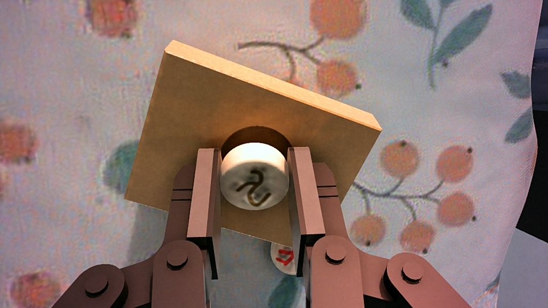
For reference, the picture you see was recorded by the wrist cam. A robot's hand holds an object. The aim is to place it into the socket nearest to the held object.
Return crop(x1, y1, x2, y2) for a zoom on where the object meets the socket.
crop(150, 90, 310, 250)
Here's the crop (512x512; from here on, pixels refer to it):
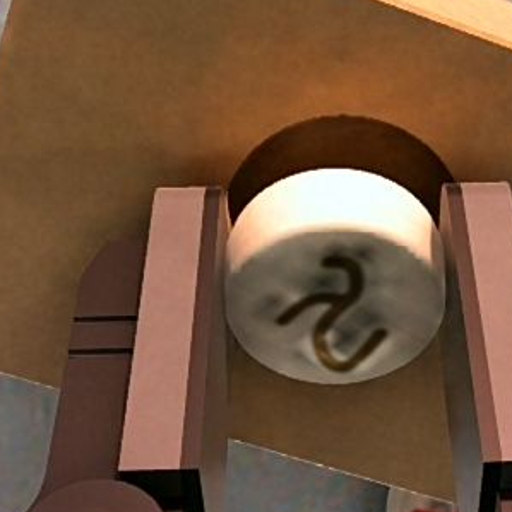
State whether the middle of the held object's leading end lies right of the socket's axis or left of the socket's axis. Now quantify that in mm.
Left, 1 mm
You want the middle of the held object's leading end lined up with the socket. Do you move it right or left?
Right
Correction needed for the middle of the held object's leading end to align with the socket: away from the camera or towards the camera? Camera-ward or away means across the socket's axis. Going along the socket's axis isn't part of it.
Towards
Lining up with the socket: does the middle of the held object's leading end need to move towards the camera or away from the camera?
Towards
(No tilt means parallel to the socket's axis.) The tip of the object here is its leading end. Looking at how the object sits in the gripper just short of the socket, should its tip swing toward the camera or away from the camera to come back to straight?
Its tip should swing 10° away from the camera.
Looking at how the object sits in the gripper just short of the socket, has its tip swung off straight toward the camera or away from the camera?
Its tip has swung 10° toward the camera.
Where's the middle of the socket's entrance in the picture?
(343, 225)
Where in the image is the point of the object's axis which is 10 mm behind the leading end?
(335, 309)
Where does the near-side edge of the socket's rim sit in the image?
(345, 115)
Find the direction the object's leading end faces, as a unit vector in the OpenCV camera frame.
[-0.05, -0.61, 0.79]
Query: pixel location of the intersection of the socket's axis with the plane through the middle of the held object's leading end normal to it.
(343, 237)
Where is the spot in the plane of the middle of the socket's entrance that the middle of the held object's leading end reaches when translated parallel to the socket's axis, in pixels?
(334, 237)
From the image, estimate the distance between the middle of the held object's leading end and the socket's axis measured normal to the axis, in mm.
2 mm
